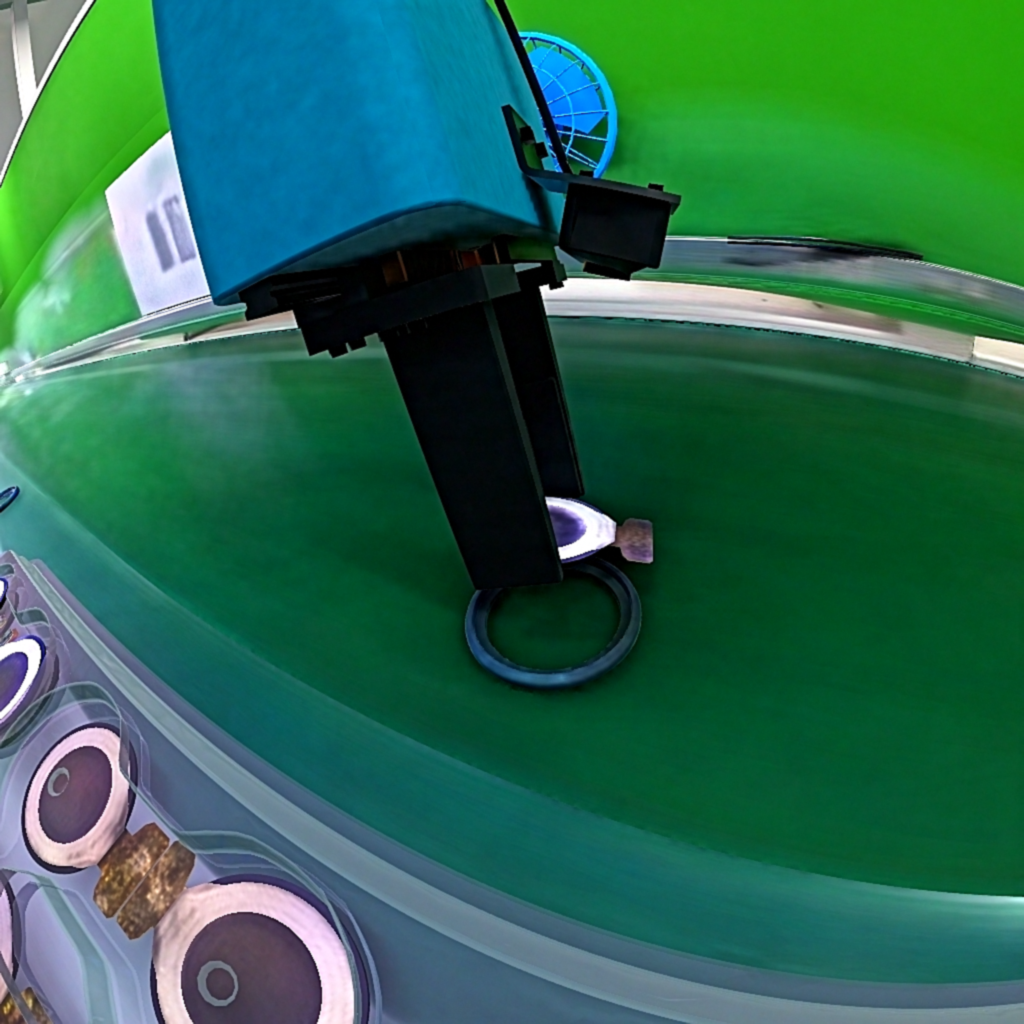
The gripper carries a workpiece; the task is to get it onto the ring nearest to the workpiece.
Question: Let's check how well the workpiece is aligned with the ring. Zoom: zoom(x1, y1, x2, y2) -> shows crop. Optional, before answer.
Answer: zoom(370, 380, 760, 770)
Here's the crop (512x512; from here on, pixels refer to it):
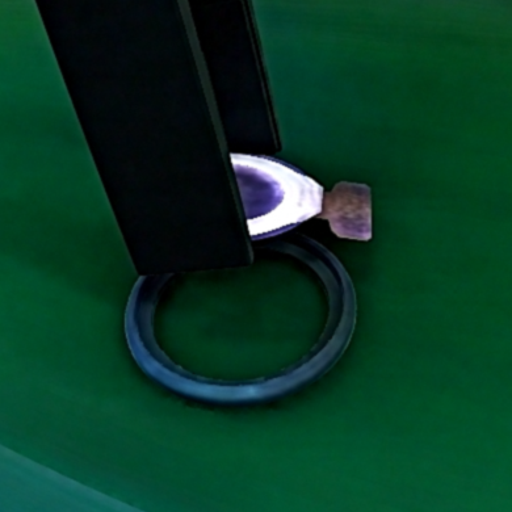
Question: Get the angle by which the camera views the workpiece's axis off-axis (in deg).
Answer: 61
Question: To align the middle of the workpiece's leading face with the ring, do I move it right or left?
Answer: left
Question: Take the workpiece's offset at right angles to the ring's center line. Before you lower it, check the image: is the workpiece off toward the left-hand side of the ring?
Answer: No
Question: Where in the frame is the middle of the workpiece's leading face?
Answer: (251, 204)
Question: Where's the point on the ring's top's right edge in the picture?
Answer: (353, 282)
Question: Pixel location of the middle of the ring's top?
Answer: (238, 298)
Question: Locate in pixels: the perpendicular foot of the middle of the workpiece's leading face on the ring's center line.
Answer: (234, 274)
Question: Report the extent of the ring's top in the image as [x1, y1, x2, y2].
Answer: [124, 222, 355, 394]
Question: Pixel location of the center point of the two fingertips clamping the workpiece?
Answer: (219, 200)
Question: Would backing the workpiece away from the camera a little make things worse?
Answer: Yes
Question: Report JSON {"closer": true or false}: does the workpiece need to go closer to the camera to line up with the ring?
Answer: {"closer": true}
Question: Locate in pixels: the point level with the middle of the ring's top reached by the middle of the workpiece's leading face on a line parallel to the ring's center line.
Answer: (254, 228)
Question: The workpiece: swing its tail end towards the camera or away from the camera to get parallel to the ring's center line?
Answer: towards
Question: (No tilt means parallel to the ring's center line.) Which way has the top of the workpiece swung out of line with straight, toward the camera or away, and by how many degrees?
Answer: Away from the camera, 10°
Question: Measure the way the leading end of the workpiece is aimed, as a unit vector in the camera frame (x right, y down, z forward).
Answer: [0.02, 0.89, 0.45]
